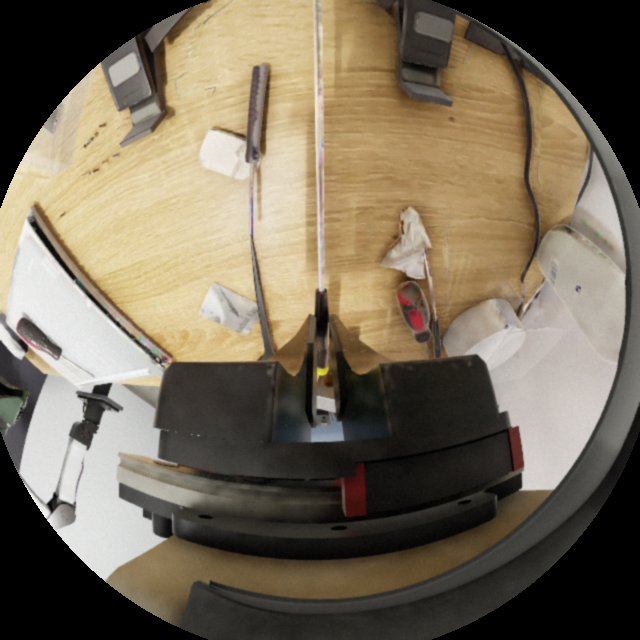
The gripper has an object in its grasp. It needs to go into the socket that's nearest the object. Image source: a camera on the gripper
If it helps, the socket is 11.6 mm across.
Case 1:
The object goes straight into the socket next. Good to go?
No. Move the object 6 mm right and 6 mm closer to the camera. Then slide it straight in.
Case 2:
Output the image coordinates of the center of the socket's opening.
x=329, y=380
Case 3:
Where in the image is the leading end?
x=322, y=370
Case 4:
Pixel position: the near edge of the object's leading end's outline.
x=322, y=376
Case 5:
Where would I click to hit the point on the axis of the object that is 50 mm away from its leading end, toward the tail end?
x=321, y=332
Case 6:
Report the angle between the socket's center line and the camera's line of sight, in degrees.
27 deg
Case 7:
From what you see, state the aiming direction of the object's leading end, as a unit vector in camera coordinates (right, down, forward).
[0.01, 0.67, 0.74]
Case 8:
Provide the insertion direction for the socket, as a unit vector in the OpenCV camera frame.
[0.03, 0.67, 0.74]
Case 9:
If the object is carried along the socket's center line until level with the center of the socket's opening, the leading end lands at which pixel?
x=322, y=374
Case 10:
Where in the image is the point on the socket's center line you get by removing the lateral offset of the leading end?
x=329, y=377
